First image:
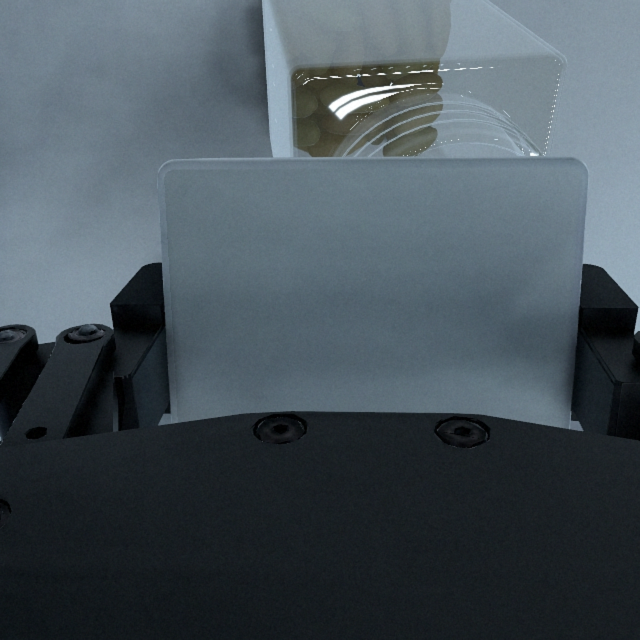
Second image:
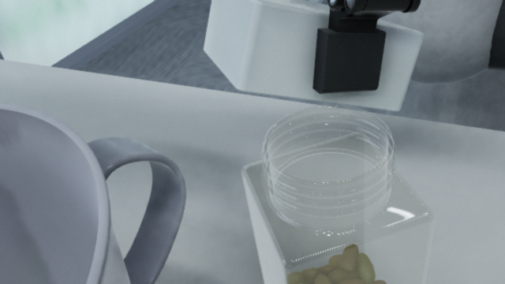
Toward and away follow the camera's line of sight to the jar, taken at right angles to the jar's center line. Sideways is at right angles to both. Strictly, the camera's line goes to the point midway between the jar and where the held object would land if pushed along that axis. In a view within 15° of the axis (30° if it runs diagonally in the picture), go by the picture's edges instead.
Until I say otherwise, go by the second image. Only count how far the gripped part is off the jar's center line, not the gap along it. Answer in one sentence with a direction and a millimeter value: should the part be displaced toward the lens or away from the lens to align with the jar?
It should be displaced 16.6 mm toward the lens.
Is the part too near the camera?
No
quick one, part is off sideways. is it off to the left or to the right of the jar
to the left
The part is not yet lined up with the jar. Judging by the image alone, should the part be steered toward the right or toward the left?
Toward the right
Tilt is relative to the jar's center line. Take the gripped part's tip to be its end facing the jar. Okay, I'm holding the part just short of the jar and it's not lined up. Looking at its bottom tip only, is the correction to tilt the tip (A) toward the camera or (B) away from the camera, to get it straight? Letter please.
B
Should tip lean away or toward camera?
away
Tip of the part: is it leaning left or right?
Left.
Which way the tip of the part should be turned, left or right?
It should be turned to the right.
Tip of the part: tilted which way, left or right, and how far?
18.3° to the left
